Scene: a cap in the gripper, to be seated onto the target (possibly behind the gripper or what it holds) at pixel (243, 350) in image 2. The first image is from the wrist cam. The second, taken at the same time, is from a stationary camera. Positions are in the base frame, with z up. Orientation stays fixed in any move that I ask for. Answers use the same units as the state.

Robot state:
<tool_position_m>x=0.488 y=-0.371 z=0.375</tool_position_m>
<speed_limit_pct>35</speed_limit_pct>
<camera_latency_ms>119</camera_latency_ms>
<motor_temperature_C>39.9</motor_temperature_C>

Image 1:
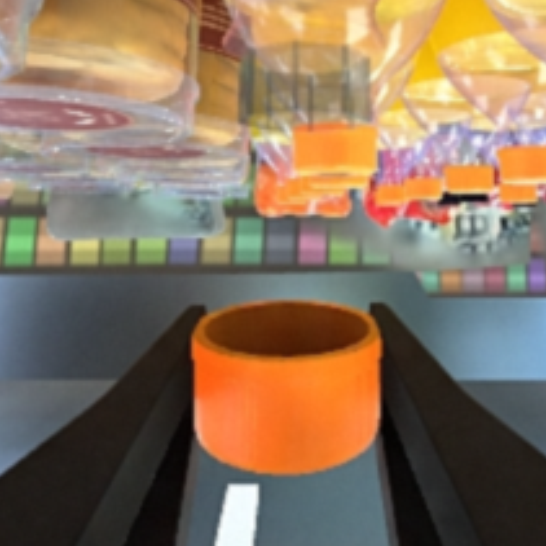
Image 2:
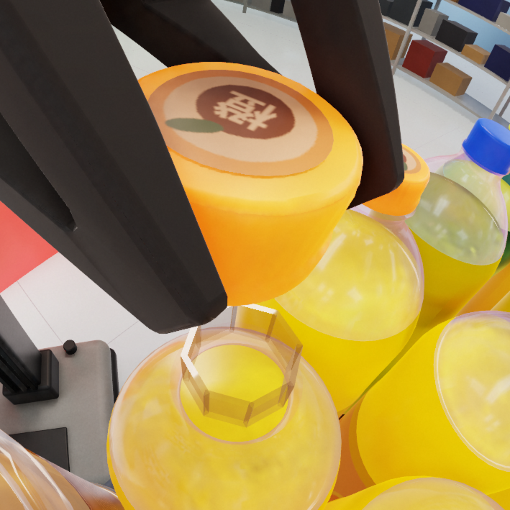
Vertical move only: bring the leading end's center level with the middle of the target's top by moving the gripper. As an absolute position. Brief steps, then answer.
Now at x=0.488 y=-0.371 z=0.375
Move by x=0.000 y=0.000 z=-0.036
x: 0.488 + 0.000 = 0.488
y: -0.371 + 0.000 = -0.371
z: 0.375 - 0.036 = 0.339
Answer: x=0.488 y=-0.371 z=0.339
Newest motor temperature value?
39.9 C
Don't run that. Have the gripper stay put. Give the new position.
x=0.488 y=-0.371 z=0.375
